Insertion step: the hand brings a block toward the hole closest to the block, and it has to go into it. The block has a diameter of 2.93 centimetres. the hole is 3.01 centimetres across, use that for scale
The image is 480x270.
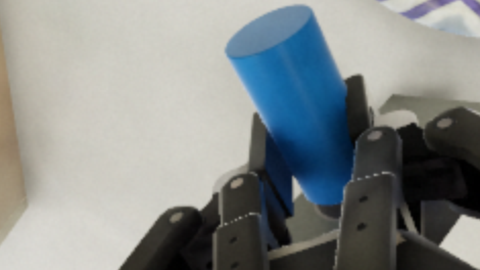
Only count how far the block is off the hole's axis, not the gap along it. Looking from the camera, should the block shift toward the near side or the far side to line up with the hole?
Far side

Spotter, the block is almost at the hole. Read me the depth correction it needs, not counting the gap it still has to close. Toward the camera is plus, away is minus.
-4.5 mm

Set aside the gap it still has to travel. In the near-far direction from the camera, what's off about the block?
It's too near the camera.

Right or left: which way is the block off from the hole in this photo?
It's off to the left.

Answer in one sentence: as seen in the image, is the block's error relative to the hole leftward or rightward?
Its error is leftward.

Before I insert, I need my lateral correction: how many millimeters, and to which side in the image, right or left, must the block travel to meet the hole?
2.1 mm, right
